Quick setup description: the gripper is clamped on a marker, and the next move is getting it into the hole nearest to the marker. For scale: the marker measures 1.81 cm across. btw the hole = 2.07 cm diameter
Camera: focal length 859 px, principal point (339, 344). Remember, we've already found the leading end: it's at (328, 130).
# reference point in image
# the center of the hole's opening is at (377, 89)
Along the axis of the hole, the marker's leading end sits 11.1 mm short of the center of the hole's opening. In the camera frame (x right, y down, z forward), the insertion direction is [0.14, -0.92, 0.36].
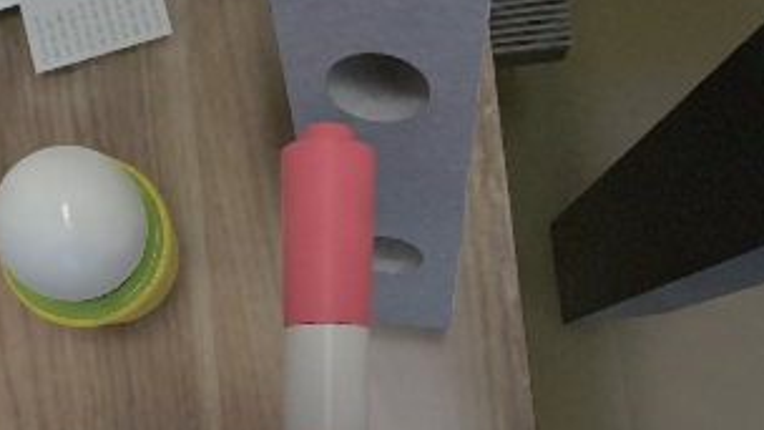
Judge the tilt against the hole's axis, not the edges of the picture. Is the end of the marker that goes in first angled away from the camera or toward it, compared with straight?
toward

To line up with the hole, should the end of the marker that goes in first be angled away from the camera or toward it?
away

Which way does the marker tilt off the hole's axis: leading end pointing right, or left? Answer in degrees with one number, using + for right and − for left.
-9

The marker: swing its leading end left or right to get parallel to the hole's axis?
Right

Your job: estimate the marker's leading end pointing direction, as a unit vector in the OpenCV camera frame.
[0.00, -0.99, 0.11]

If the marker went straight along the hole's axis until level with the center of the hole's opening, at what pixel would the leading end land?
(336, 83)

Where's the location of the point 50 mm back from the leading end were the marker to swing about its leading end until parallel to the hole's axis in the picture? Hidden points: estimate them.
(285, 373)
